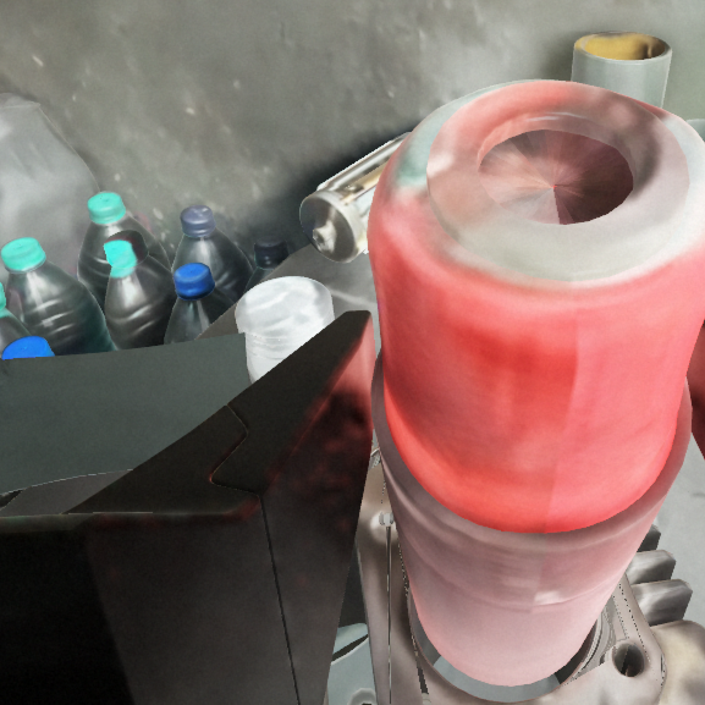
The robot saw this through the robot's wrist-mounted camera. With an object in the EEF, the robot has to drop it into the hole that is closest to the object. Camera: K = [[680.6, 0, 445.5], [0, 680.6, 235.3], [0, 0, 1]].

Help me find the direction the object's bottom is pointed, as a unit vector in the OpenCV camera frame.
[0.02, 0.67, 0.74]
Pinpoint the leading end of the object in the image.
(503, 577)
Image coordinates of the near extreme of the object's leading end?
(495, 685)
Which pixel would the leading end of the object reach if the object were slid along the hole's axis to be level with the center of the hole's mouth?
(502, 597)
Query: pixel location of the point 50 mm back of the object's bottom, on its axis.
(513, 502)
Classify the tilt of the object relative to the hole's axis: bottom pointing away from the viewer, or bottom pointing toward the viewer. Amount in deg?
Away, 13°
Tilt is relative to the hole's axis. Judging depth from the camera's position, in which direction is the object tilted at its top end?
Toward the camera's position
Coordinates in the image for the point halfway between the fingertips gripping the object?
(505, 334)
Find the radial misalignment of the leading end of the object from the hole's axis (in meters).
0.000 m
